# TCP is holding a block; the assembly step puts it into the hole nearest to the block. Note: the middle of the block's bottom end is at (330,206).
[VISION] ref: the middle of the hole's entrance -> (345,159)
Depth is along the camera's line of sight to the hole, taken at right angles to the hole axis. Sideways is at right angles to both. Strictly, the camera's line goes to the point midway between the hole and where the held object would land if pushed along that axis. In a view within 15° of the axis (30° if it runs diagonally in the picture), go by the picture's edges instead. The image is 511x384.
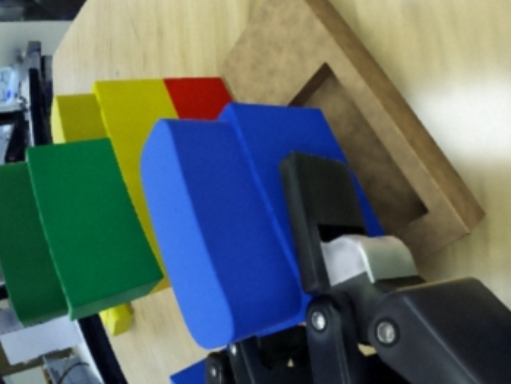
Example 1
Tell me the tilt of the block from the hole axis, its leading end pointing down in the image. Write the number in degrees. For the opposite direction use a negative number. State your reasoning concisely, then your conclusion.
Leading end at (330,206)
50 mm back along its center line: (202,230)
If it were straight, that would be at (211,255)
The difference has a component of 26.4 px up in the image
At about 3.83 px/mm, that's 26.4 / 3.83 = 6.9 mm
Its tail end leans asin(6.9 / 50) = 8° that way, so its leading end points down in the image
Final answer: 8
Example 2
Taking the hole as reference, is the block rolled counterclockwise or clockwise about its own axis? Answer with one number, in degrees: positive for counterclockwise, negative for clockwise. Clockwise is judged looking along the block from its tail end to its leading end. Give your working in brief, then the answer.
Across its leading end, its midline runs from (295,132) to (371,287)
Matched to the hole, that would run from (294,133) to (372,287)
So it's rolled about 1° clockwise
Final answer: -1
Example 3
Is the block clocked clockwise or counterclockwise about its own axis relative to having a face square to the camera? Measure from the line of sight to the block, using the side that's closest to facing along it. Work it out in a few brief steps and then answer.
Across its leading end, its midline runs from (295,132) to (371,287)
Square to the camera, that would run from (311,120) to (350,292)
So it's rolled about 18° counterclockwise
Final answer: counterclockwise
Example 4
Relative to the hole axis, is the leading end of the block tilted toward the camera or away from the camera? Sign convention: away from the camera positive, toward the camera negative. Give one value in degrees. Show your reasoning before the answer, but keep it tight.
Leading end at (330,206)
50 mm back along its center line: (202,230)
If it were straight, that would be at (211,255)
The difference has a component of 1.7 px away from the camera
At about 1.77 px/mm, that's 1.7 / 1.77 = 1.0 mm
Its tail end leans asin(1.0 / 50) = 1° that way, so its leading end points toward the camera
Final answer: -1
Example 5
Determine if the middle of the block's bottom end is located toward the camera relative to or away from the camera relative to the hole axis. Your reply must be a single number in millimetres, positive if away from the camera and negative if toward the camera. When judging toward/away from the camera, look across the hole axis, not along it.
6.2
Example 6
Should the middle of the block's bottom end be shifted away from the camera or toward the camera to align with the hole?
toward
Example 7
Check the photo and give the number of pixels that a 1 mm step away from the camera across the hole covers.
2.2
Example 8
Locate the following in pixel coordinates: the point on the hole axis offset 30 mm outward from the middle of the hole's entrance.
(286,176)
